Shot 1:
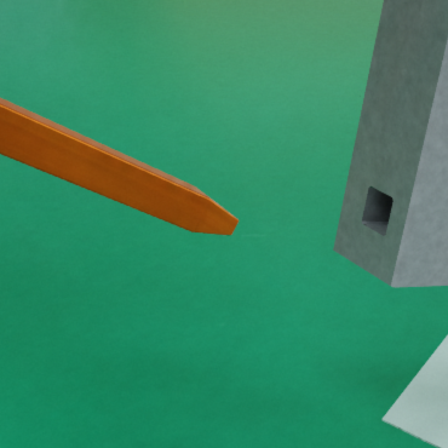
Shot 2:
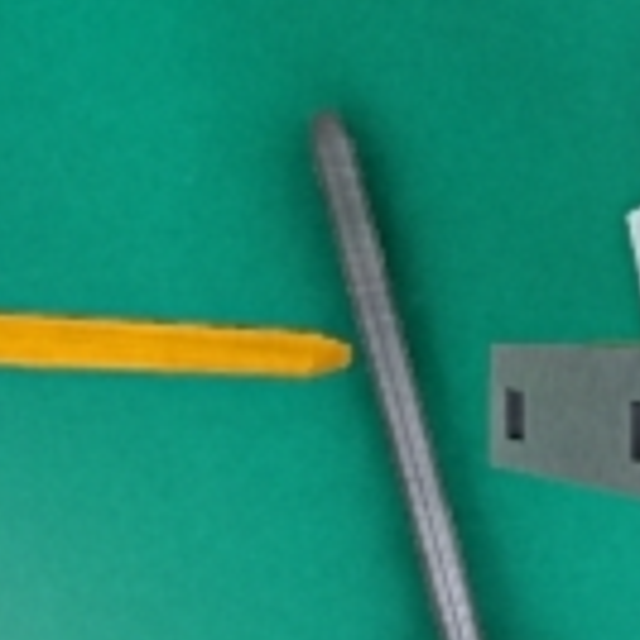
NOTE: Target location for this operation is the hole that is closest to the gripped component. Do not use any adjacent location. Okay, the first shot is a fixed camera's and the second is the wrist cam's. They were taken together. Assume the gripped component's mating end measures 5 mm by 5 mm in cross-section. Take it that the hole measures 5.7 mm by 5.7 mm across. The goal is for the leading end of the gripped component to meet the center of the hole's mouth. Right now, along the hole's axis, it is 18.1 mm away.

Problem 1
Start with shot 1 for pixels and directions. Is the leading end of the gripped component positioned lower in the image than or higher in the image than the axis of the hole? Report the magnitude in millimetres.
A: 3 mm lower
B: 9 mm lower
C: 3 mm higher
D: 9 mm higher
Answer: A
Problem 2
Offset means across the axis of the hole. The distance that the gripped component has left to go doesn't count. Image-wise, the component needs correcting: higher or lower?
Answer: Higher
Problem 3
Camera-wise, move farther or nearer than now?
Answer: Nearer
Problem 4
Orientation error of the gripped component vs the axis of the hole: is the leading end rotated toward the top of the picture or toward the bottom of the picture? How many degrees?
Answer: Down, 20°
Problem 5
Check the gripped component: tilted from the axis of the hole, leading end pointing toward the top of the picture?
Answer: No
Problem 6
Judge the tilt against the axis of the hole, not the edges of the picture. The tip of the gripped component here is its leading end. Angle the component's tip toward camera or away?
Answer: toward
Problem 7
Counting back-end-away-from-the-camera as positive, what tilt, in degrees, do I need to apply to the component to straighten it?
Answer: 4 degrees
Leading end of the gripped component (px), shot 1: [232, 225]
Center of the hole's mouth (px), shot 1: [377, 211]
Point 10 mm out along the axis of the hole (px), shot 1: [318, 208]
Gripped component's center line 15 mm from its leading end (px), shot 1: [128, 180]
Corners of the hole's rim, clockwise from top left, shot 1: [369, 185], [393, 198], [385, 237], [361, 223]
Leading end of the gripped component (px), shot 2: [345, 354]
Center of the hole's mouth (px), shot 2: [514, 415]
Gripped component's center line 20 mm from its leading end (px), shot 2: [182, 346]
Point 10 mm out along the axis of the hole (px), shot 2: [428, 416]
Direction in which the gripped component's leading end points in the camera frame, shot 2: [0.74, 0.01, 0.67]
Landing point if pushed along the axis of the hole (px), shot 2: [500, 354]
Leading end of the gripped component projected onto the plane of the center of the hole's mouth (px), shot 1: [342, 228]
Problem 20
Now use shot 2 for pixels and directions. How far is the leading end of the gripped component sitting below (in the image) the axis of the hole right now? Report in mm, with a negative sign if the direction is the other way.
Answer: -7
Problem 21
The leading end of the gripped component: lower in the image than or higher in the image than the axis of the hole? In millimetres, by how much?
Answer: Higher, 7 mm
